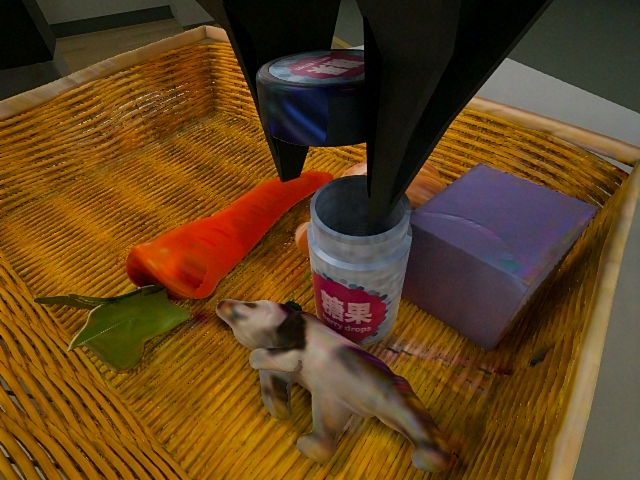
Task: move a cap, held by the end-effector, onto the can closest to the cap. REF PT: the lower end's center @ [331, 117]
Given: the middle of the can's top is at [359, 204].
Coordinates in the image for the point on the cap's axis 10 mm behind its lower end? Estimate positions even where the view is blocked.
[331, 88]

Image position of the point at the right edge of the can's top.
[411, 204]

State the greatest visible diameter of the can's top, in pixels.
101

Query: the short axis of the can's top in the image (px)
65

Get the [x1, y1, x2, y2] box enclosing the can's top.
[310, 175, 410, 240]

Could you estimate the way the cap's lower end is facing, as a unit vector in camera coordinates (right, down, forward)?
[0.05, 0.77, 0.63]

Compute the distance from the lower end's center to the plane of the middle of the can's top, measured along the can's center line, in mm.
32

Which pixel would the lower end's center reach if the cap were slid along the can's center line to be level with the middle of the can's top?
[334, 189]

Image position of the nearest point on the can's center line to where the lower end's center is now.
[362, 130]

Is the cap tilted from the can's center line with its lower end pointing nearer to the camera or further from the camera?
Nearer

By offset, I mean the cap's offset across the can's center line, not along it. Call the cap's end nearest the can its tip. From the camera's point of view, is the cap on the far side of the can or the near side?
The far side

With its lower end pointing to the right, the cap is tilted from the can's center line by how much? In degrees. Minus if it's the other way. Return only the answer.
0
